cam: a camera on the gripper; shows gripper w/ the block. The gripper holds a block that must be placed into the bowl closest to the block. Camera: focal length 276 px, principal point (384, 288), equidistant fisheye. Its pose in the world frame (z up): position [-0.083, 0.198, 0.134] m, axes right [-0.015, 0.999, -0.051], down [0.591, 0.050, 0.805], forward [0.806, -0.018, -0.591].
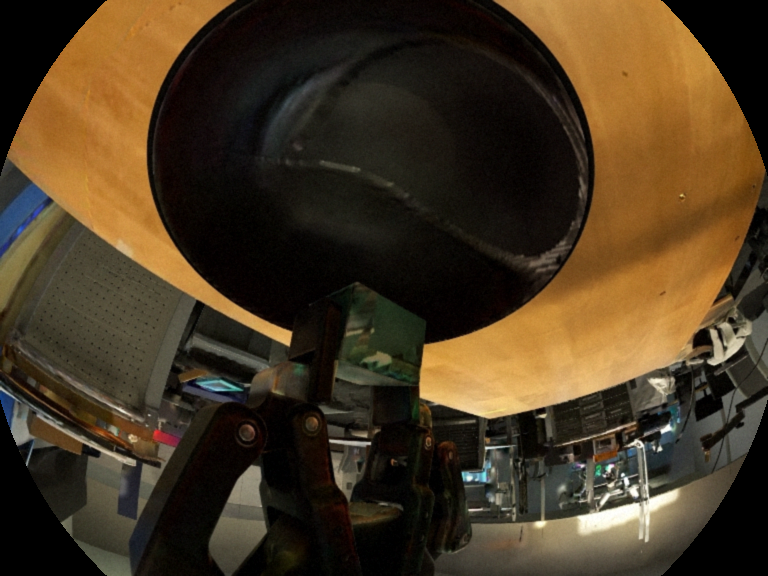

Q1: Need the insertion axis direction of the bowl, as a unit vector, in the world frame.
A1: [0.00, 0.00, -1.00]

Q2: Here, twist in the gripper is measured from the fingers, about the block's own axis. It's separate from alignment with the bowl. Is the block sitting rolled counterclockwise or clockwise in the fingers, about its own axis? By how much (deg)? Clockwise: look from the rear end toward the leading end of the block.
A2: 6 deg counterclockwise

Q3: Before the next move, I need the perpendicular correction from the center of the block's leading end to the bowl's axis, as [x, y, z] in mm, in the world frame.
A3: [-34.1, -2.6, 0.0]

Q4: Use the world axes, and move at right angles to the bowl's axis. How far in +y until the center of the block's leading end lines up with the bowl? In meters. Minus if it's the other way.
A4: -0.003

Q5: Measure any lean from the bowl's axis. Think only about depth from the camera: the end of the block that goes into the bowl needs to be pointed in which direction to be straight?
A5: Away from the camera

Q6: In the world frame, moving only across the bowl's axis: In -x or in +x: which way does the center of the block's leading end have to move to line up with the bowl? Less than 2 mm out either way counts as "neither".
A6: -x

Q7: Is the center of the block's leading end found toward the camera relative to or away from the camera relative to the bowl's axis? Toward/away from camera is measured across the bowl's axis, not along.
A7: away

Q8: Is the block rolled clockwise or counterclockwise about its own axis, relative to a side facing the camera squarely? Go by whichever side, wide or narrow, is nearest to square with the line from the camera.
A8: clockwise
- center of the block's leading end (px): (364, 311)
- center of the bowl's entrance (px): (355, 245)
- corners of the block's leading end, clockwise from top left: (307, 303), (357, 279), (427, 320), (369, 332)
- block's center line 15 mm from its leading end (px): (357, 344)
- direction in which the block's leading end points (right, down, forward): [0.18, -0.87, 0.46]
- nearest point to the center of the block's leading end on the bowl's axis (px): (353, 258)
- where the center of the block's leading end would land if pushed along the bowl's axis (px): (366, 299)
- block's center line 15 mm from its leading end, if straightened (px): (361, 342)
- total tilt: 11 deg
